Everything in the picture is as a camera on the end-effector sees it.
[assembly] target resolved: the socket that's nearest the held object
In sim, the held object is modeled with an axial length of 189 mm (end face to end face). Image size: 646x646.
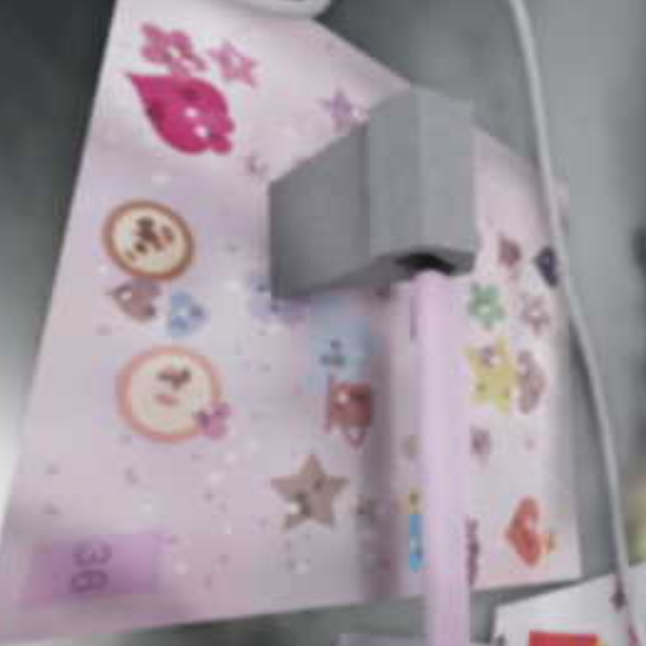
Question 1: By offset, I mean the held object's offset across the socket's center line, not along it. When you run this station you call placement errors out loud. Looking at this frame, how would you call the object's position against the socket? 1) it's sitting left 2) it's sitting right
2
